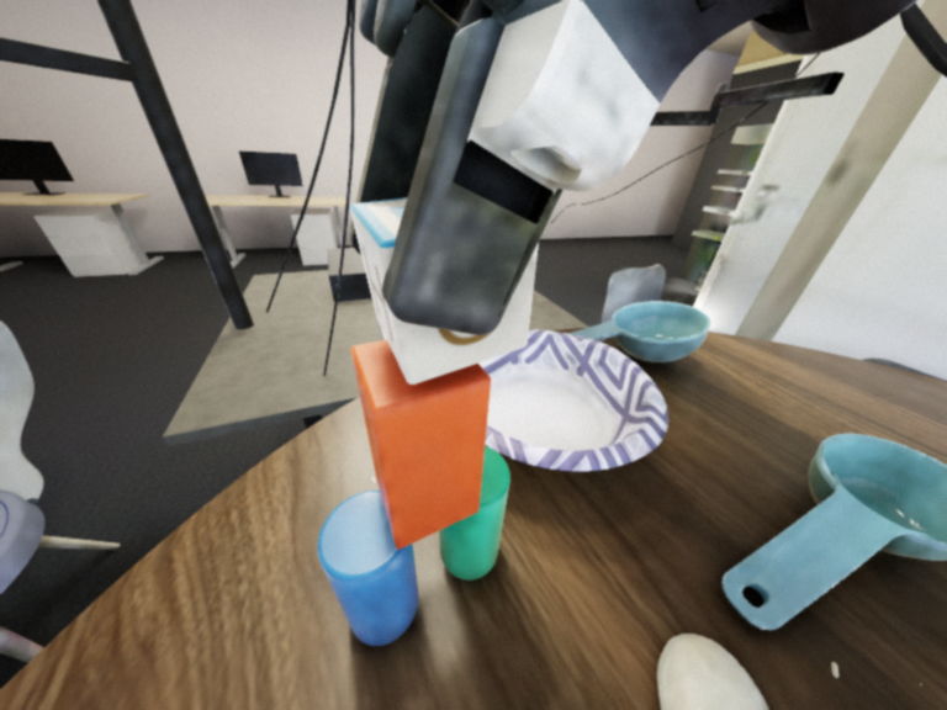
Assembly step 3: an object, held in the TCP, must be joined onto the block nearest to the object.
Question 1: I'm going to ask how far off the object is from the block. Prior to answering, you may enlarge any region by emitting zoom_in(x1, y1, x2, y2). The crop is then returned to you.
zoom_in(290, 180, 630, 520)
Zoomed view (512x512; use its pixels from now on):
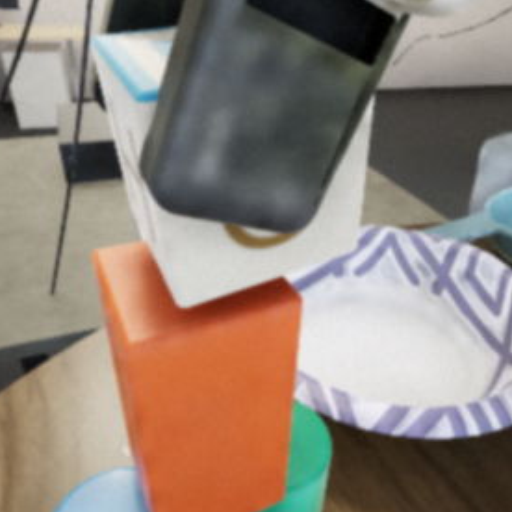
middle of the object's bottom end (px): (237, 231)
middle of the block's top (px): (191, 271)
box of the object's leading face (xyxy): [131, 175, 360, 314]
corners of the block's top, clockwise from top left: (88, 248), (236, 219), (307, 297), (122, 349)
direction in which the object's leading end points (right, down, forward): [0.02, 0.78, 0.62]
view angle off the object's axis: 56°
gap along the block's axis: 6.2 mm
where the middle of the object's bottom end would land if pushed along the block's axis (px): (237, 261)

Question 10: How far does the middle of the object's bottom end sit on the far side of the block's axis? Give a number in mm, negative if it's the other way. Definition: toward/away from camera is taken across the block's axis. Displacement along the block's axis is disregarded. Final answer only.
2.8

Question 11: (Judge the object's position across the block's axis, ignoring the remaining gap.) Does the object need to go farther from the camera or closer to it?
Closer to the camera, by 2.8 mm.

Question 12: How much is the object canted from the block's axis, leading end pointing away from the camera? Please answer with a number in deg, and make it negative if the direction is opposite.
5

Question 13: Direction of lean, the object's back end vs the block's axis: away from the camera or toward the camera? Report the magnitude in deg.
5° toward

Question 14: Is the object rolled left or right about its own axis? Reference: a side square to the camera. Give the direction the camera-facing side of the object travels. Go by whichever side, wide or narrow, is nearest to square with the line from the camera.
right

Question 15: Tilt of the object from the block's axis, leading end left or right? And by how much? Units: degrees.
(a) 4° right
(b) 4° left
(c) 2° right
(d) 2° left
a

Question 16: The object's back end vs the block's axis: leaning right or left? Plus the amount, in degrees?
4° left
